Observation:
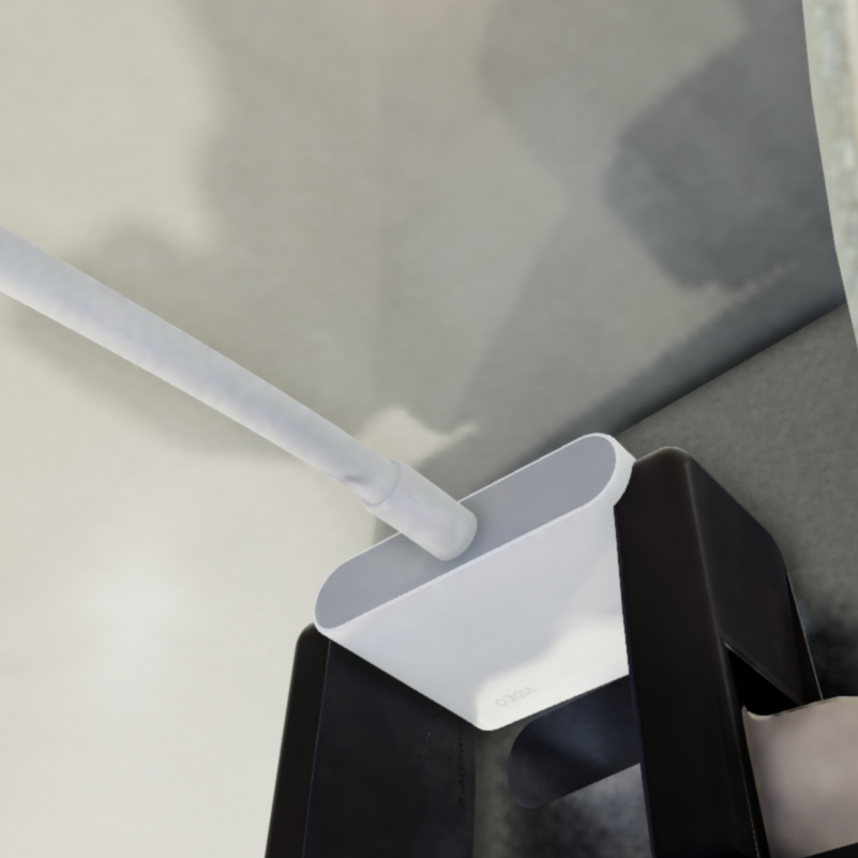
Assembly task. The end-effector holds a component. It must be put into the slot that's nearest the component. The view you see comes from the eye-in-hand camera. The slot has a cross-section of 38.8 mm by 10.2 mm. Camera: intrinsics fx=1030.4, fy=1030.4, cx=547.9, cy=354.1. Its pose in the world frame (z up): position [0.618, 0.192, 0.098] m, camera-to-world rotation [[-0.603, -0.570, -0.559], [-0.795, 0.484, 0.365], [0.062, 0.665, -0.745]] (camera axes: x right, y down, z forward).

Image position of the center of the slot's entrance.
[649, 710]
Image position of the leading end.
[604, 648]
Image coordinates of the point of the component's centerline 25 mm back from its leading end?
[462, 537]
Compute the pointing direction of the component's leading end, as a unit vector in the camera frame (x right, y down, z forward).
[0.58, 0.59, 0.56]
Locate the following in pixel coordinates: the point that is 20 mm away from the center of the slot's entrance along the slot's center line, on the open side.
[535, 632]
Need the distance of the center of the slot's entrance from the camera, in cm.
11.7 cm
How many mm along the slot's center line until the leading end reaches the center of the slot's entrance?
4.1 mm
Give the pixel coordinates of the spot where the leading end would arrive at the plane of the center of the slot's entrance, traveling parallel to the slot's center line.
[625, 663]
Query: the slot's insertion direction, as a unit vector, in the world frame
[-1.00, 0.00, 0.00]
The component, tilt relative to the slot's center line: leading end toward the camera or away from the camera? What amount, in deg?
1 deg away
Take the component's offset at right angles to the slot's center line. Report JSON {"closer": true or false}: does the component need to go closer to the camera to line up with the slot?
{"closer": true}
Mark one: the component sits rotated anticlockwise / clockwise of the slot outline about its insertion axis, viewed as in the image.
clockwise
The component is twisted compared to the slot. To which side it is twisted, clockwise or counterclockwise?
Clockwise
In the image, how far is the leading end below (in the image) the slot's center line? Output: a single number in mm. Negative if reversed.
-2.6
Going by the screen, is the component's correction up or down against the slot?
The correction is down on the screen.
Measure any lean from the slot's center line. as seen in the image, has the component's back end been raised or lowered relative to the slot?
it's been raised.
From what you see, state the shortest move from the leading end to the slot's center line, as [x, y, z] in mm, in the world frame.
[0.0, -2.2, 6.5]
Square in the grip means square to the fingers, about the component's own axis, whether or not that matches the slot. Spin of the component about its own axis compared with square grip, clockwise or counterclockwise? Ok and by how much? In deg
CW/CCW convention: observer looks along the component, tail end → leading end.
1 deg counterclockwise
